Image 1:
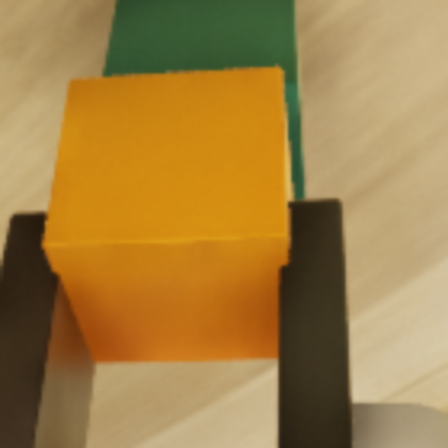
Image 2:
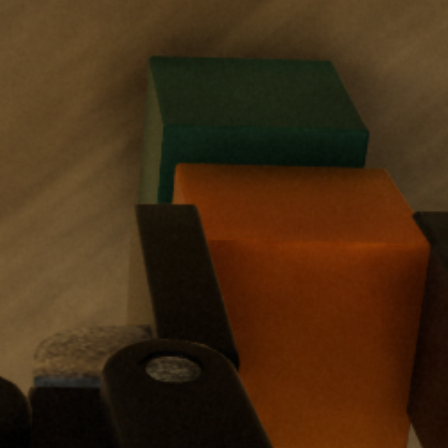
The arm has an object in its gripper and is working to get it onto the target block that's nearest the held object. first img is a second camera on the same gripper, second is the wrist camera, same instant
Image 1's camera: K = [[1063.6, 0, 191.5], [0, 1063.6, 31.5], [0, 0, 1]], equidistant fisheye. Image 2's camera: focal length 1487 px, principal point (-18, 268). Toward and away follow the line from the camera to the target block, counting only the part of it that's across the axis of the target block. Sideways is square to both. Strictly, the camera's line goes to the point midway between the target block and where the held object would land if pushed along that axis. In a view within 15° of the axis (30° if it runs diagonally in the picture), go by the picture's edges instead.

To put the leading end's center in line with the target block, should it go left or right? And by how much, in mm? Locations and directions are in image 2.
0.2 mm left
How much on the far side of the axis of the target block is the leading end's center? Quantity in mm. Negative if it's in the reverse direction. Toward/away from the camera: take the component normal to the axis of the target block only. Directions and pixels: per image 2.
5.3
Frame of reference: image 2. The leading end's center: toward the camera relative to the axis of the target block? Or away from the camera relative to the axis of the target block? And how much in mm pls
5.3 mm away
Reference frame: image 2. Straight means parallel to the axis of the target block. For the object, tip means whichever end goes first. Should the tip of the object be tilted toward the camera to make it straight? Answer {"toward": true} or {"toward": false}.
{"toward": true}
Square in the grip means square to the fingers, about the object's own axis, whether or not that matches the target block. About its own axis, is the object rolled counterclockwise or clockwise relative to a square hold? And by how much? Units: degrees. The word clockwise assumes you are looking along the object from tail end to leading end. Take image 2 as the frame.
0.1° clockwise
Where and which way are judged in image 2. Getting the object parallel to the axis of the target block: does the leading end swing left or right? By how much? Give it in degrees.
1.4° right
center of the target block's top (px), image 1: (207, 159)
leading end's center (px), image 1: (186, 141)
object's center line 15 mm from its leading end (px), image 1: (181, 234)
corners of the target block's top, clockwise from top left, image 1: (96, 91), (299, 81), (307, 218), (127, 225)
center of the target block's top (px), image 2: (256, 221)
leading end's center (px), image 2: (270, 261)
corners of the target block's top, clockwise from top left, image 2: (163, 124), (372, 130), (344, 311), (148, 306)
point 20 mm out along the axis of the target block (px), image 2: (280, 298)
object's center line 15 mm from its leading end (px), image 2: (289, 310)
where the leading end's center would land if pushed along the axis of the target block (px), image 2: (269, 255)
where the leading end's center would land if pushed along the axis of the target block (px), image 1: (187, 133)
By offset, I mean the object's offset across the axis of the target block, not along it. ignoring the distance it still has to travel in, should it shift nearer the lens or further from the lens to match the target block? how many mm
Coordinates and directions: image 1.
further from the lens, 4.5 mm
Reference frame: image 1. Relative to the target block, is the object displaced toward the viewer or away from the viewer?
Toward the viewer
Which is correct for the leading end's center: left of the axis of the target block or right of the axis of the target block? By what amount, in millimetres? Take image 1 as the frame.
2.9 mm left
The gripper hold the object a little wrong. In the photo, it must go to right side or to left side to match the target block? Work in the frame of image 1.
Right side
